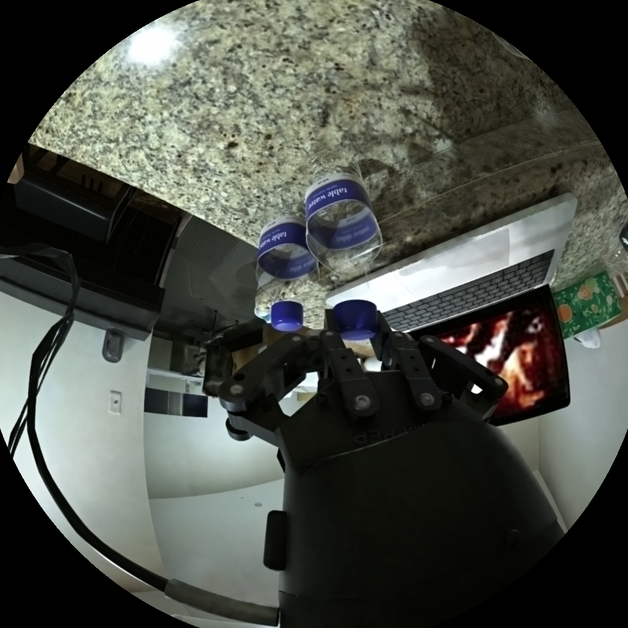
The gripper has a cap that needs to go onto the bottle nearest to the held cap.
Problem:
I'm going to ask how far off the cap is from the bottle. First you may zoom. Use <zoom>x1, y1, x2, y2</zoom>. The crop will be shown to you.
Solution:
<zoom>300, 250, 400, 350</zoom>
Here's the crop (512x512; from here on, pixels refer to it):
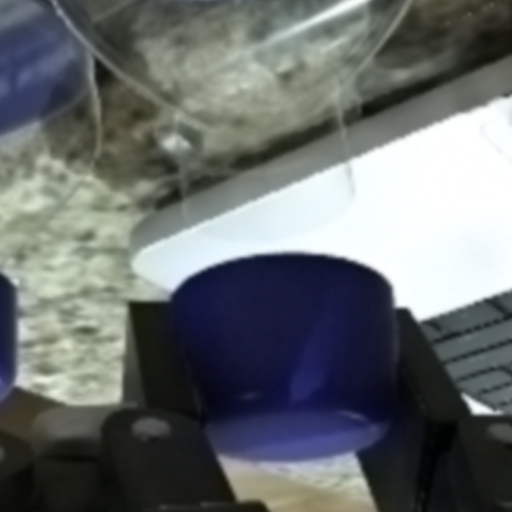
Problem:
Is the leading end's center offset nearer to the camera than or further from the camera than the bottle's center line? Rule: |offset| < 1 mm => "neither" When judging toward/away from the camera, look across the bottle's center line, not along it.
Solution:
nearer
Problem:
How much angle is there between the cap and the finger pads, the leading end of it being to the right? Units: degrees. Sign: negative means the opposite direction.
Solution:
0
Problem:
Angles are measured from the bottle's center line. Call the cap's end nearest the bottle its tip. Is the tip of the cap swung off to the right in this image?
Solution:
Yes.
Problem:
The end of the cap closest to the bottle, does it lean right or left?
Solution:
It leans right.
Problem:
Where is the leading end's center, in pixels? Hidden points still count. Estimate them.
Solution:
[282, 300]
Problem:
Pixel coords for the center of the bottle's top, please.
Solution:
[269, 203]
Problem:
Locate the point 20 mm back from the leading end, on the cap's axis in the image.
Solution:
[287, 438]
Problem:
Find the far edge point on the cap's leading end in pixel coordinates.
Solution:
[287, 342]
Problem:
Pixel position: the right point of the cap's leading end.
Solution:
[393, 293]
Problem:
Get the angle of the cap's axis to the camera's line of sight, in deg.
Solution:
66 degrees
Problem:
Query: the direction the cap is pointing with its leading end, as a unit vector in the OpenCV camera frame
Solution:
[0.03, -0.92, 0.38]
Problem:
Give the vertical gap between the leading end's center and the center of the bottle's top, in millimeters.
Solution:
16.4 mm
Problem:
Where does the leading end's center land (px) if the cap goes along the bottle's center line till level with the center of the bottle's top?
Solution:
[268, 196]
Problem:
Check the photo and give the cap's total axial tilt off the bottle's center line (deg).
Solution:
4 degrees
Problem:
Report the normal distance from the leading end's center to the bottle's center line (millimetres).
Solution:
2.1 mm
